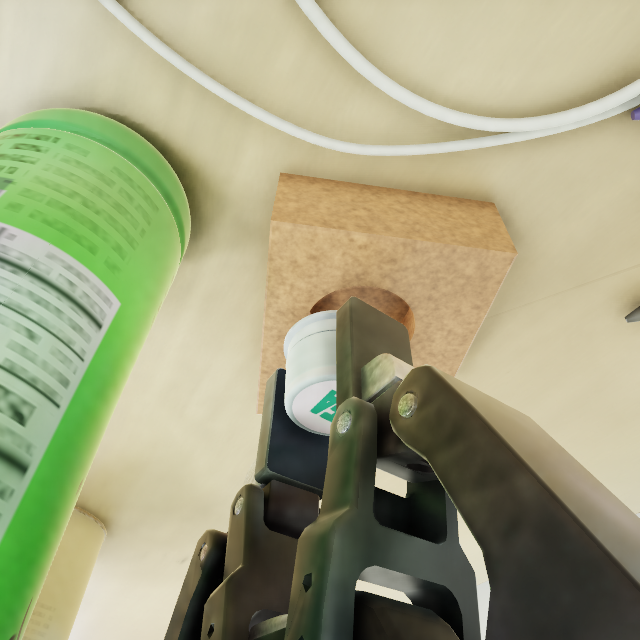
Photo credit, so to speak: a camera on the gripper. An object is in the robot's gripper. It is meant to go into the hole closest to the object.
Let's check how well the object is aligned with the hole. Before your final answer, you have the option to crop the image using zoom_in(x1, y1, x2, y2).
zoom_in(220, 170, 500, 450)
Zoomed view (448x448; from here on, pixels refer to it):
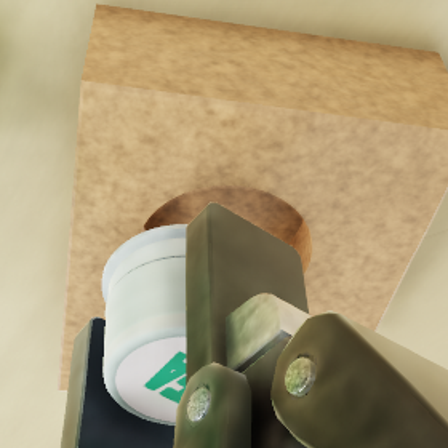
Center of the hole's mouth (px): [224, 253]
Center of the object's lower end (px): [184, 284]
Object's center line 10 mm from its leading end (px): [185, 323]
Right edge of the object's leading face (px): [268, 282]
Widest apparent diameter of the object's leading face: 166 px
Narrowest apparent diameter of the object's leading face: 113 px
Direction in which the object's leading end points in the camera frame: [0.01, -0.69, 0.73]
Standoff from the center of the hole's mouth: 16 mm
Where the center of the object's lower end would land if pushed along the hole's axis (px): [185, 230]
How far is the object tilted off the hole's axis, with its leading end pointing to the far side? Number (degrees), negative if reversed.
-0.4
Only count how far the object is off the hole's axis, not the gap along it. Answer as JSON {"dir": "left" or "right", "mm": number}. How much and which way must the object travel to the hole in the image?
{"dir": "right", "mm": 8}
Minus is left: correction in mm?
8 mm
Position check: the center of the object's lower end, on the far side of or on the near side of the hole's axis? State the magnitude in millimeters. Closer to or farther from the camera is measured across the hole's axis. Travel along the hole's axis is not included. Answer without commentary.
7 mm to the near side
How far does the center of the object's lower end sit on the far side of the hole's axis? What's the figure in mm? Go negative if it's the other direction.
-7
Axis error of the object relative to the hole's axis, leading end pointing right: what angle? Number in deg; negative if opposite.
-1.0
